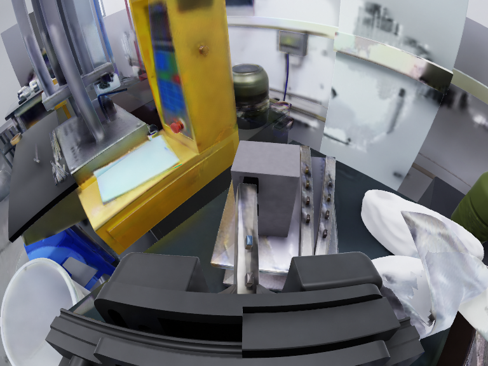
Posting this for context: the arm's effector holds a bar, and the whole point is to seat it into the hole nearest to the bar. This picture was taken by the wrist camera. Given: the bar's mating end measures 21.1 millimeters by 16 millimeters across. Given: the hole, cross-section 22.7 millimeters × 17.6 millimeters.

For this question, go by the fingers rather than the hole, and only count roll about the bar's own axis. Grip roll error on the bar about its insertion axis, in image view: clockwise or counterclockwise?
clockwise
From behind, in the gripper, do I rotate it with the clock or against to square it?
against
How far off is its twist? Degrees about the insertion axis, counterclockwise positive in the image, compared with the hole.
-11
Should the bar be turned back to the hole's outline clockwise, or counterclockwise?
counterclockwise
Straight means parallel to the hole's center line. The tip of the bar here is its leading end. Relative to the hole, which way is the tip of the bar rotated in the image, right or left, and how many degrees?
Left, 10 degrees
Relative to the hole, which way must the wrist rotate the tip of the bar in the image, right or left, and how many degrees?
Right, 10 degrees
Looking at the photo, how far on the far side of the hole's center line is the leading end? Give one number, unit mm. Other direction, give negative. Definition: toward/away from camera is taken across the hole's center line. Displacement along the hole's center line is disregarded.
1
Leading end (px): (245, 190)
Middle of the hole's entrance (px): (249, 185)
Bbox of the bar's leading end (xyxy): [235, 182, 256, 197]
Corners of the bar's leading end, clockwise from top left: (238, 182), (256, 183), (252, 197), (235, 196)
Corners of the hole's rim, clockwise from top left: (239, 175), (258, 177), (258, 193), (240, 191)
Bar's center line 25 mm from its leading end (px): (245, 213)
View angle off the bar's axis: 52°
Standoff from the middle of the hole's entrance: 6 mm
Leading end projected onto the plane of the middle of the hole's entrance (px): (247, 185)
